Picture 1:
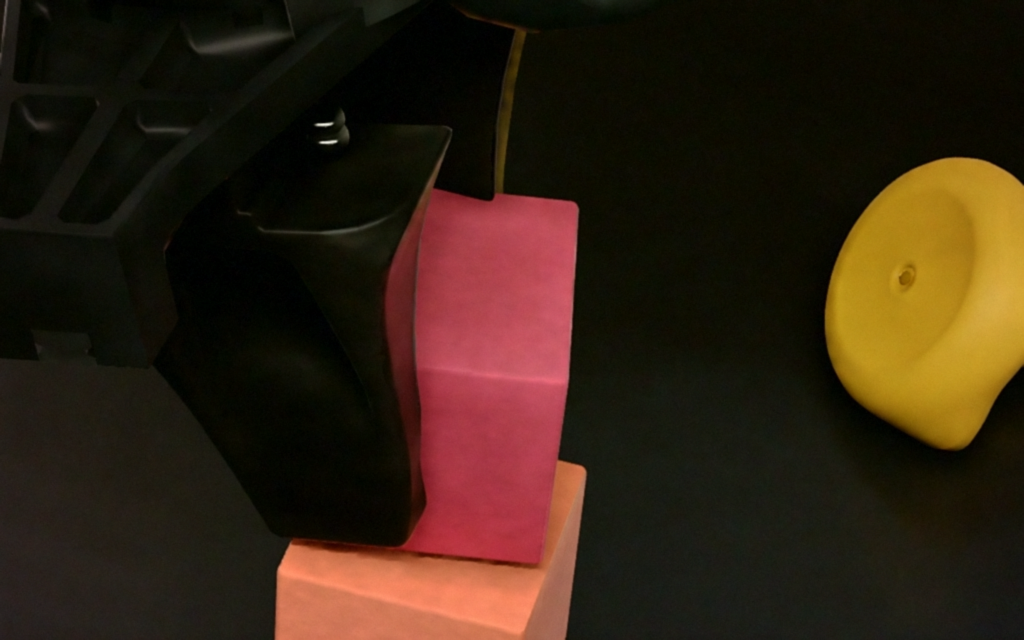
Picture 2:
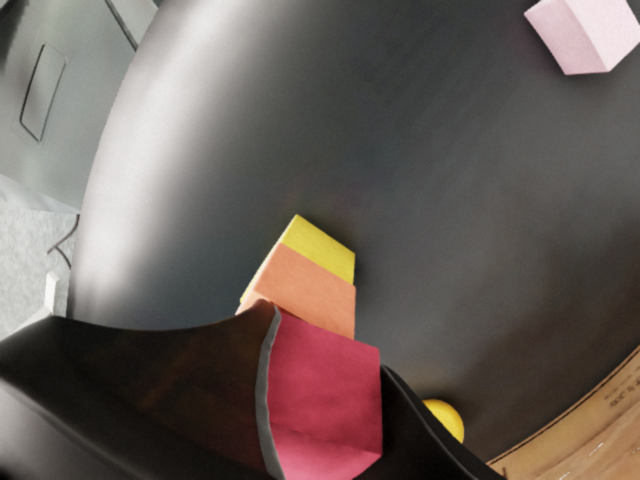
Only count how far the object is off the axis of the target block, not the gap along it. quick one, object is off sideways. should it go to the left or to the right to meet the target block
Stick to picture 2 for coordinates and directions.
to the left
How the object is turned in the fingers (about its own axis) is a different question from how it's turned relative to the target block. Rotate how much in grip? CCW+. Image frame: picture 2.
-11°
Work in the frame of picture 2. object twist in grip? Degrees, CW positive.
-11°
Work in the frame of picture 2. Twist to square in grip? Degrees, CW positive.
+11°
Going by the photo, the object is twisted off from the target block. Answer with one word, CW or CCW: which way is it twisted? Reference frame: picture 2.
CCW
